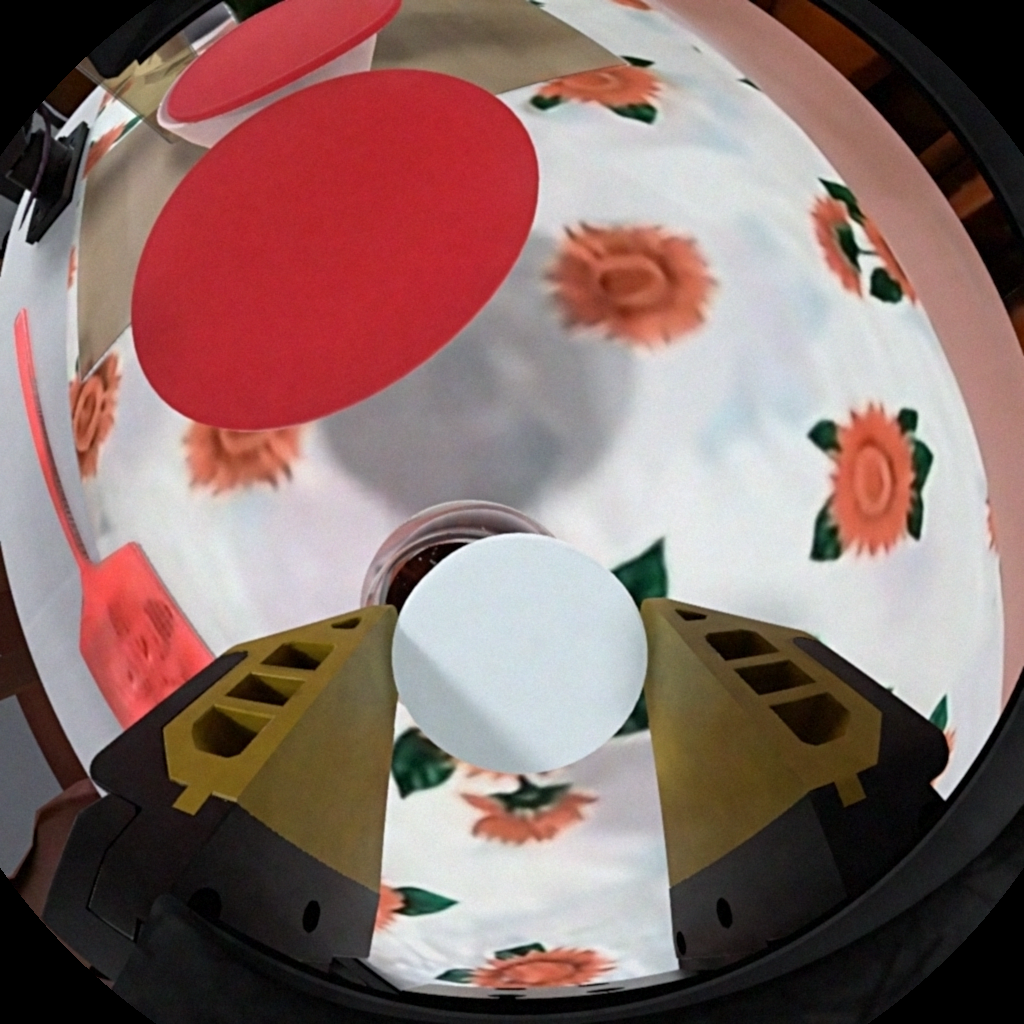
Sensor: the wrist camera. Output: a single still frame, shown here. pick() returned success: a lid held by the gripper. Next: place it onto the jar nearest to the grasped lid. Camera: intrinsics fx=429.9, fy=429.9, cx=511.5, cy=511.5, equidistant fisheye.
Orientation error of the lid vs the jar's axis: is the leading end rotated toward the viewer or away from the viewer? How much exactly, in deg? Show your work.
If it were straight, the lid would be seen about 20° from end-on
It's seen about 19° from end-on
Its tail end leans 20 - 19 = 1° toward the viewer, so its leading end points away from the viewer
=> Away, 1°
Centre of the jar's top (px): (460, 638)
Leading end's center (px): (519, 652)
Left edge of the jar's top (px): (360, 611)
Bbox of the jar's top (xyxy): [360, 532, 566, 729]
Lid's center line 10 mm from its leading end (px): (519, 667)
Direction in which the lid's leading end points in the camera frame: [0.01, -0.01, 1.00]
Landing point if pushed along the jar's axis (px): (519, 649)
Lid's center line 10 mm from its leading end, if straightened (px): (519, 668)
